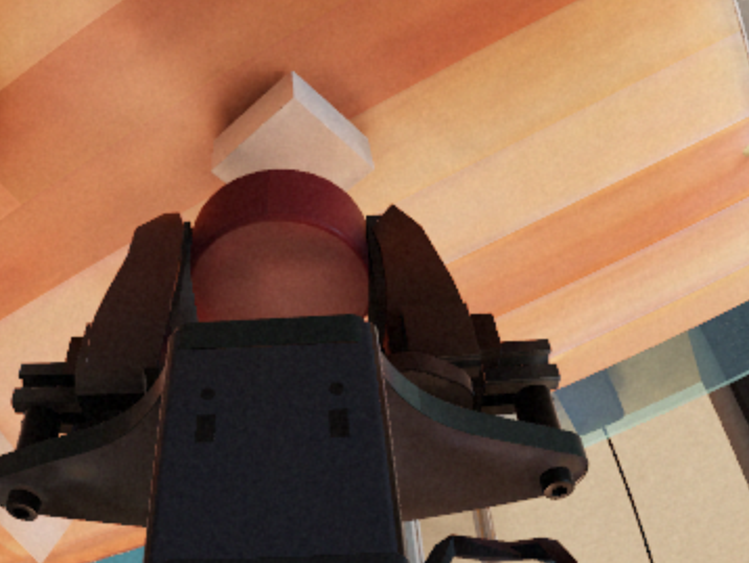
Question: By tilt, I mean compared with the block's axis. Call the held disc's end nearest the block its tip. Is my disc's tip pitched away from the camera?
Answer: Yes.

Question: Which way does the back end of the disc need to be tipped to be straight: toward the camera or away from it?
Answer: The back end needs to be tipped away from the camera.

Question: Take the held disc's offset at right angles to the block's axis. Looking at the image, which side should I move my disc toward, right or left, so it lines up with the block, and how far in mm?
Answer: Right, 3.8 mm

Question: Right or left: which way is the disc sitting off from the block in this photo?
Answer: left

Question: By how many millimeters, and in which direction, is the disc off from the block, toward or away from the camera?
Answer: 2.8 mm away from the camera
